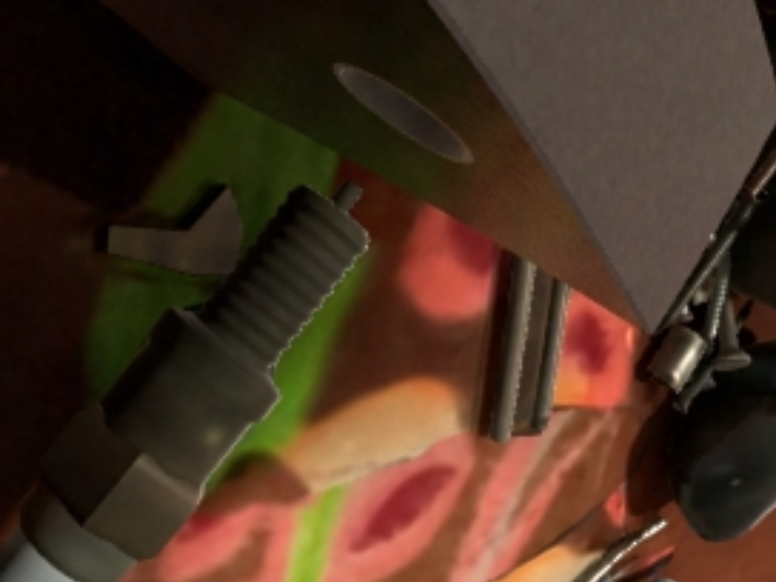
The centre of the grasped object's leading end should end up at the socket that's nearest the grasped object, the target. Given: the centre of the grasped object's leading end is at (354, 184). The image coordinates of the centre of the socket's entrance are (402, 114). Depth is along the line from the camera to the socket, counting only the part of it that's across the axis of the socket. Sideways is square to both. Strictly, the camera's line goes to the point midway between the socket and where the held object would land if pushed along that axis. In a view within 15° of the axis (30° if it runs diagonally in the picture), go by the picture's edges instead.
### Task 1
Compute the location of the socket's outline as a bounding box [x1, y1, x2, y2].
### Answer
[339, 68, 466, 159]
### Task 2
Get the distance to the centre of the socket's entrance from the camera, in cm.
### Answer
11.1 cm
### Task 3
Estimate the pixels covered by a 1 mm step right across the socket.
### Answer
9.9
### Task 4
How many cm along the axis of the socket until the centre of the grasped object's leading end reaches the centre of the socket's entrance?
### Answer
0.94 cm
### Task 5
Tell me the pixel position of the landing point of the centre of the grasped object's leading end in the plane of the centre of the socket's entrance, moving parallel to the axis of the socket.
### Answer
(406, 105)
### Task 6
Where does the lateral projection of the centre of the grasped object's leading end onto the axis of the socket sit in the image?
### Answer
(352, 190)
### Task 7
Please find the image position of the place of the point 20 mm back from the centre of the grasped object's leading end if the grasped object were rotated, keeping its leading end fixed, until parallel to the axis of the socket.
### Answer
(238, 355)
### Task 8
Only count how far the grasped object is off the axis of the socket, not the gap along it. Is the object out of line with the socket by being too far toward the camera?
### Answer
Yes
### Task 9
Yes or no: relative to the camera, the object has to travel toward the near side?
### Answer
No
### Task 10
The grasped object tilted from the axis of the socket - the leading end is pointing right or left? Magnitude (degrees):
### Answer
3° right
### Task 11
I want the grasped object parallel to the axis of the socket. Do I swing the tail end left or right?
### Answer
right
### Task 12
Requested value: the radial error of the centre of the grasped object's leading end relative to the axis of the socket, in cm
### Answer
0.45
